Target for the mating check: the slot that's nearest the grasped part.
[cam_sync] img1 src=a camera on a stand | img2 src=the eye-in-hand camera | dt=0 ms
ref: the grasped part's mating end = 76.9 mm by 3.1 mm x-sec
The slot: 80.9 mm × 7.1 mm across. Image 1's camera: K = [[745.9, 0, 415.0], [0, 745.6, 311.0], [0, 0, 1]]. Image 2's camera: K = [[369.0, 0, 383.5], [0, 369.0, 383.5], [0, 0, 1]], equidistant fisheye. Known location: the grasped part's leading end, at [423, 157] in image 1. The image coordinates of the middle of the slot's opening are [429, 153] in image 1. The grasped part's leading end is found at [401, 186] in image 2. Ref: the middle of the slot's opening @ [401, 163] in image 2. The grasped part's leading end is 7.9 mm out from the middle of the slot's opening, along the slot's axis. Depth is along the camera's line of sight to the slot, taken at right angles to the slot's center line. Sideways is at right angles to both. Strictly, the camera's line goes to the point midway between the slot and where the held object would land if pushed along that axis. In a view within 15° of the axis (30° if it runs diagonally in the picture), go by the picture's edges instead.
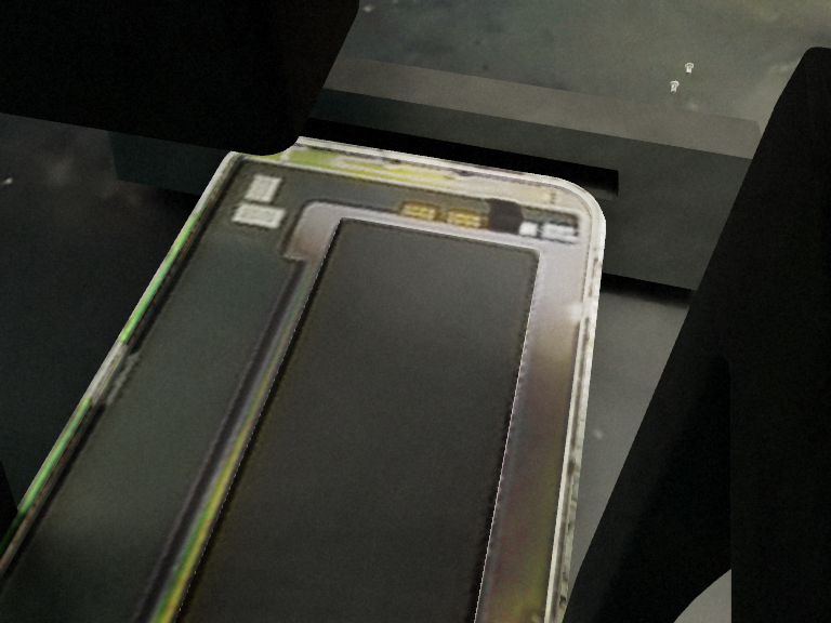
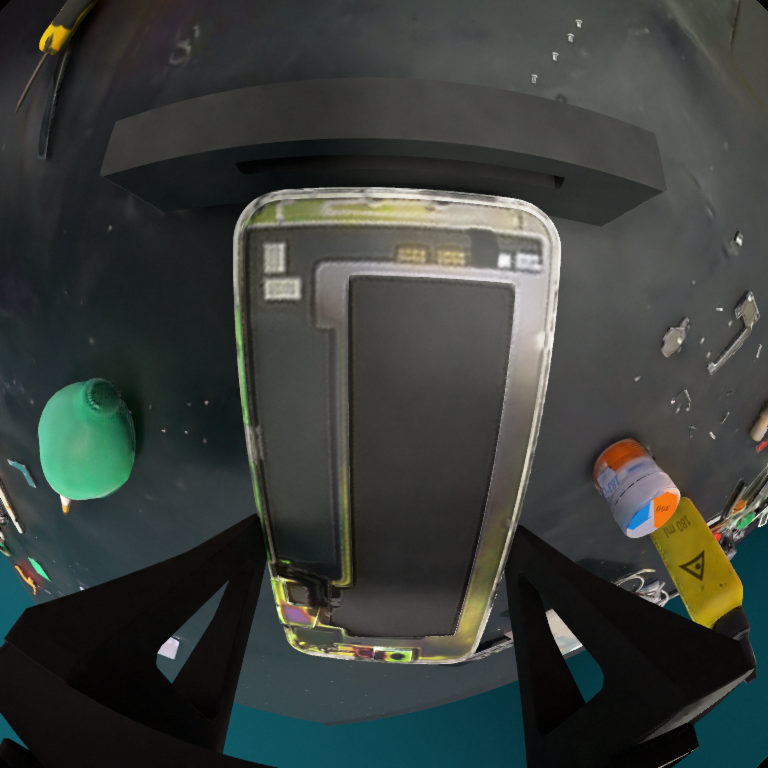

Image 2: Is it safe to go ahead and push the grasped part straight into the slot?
No. Tilt the grasped part's rear end 12.6° closer to the camera, pivoting on its leading end. Move the grasped part 3.0 mm farther from the camera. Then push it straight in.
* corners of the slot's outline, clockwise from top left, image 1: [252, 107], [624, 171], [616, 201], [254, 137]
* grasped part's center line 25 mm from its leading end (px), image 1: [390, 244]
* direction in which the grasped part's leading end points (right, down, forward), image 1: [0.24, -0.76, 0.60]
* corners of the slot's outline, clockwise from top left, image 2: [233, 162], [569, 178], [558, 189], [244, 174]
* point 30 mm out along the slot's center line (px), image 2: [396, 284]
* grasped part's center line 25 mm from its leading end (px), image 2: [396, 296]
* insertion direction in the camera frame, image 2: [0.05, -1.00, -0.08]
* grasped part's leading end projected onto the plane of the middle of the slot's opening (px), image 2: [402, 157]
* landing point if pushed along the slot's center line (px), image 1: [431, 140]
